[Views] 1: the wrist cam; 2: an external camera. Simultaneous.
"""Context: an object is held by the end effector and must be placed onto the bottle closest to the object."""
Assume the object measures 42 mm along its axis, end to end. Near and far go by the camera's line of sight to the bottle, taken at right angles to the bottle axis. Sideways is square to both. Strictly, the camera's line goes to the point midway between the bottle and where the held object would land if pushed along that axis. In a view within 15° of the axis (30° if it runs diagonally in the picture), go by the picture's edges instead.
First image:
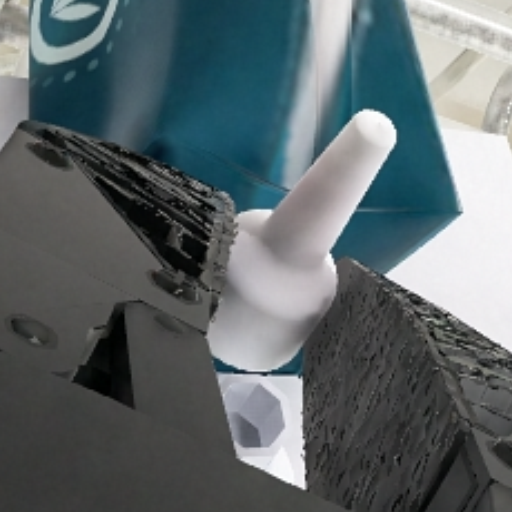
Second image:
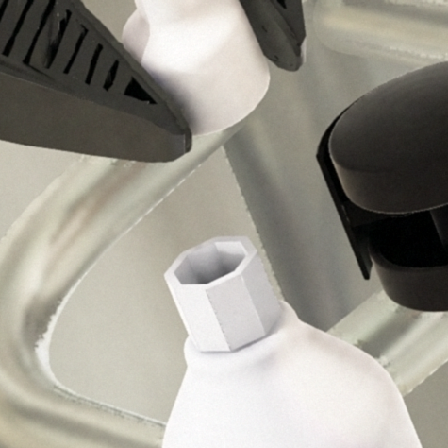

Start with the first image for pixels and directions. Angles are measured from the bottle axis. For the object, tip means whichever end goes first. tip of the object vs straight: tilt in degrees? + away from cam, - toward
-10°
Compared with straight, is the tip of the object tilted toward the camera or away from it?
The tip is tilted 10° toward the camera.
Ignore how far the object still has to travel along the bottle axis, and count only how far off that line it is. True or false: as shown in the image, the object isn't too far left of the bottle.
False
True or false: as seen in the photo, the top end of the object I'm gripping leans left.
False
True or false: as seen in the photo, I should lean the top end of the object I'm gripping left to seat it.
True
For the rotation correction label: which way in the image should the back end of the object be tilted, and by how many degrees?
Left, 2°
